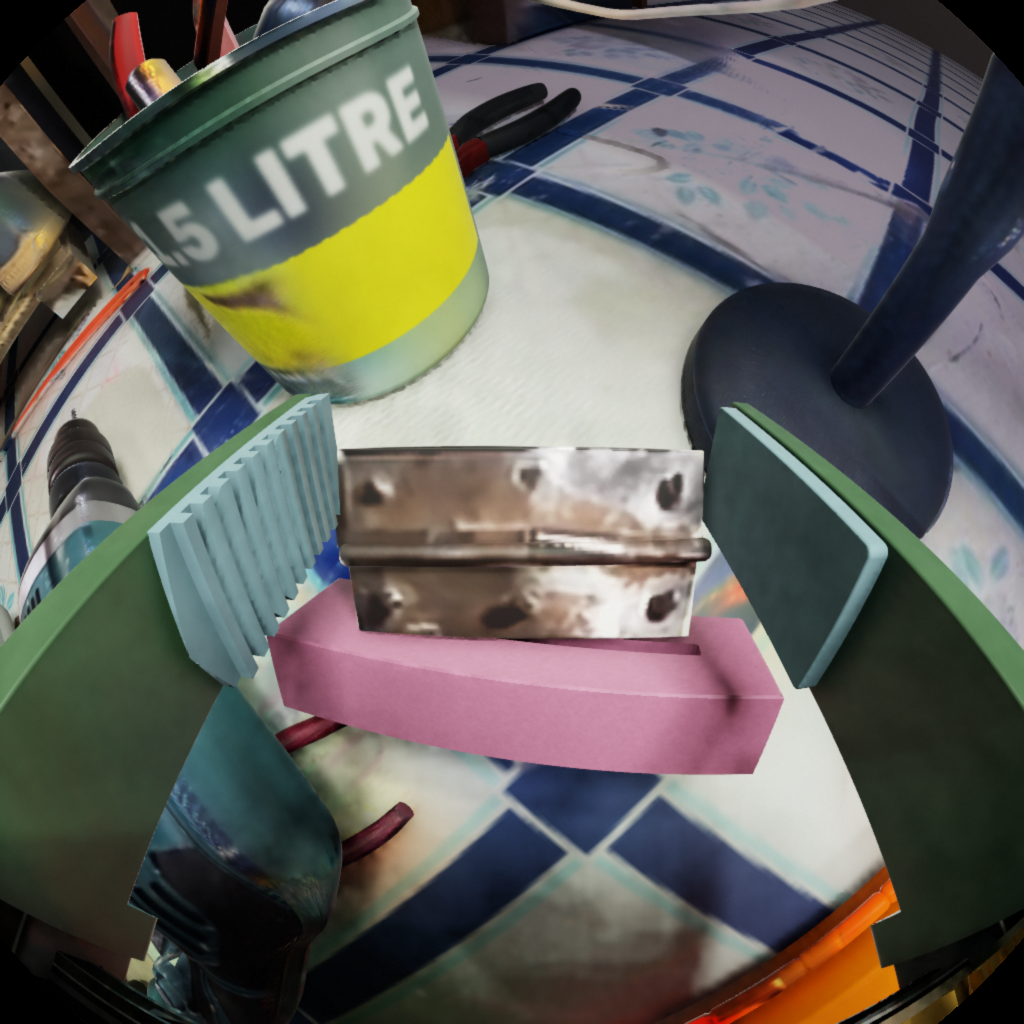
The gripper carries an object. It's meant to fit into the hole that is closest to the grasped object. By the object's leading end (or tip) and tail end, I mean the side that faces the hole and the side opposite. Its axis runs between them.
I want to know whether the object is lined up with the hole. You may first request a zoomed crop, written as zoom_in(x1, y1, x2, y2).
zoom_in(190, 210, 800, 820)
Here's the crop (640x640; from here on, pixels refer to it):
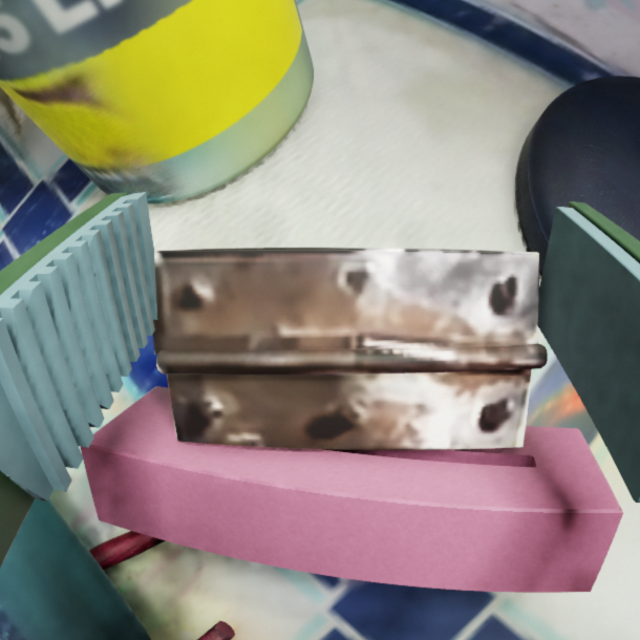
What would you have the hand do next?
Twist the object 10° clockwise, as seen from its tail end. Move the object 3 mm away from the camera. Then guide it straight in.
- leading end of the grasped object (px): [351, 449]
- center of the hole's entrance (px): [353, 446]
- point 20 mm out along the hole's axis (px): [357, 354]
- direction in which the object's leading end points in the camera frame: [-0.03, 0.97, 0.25]
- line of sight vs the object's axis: 60°
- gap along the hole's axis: 1 mm
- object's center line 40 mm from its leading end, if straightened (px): [360, 244]
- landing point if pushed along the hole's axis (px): [351, 453]
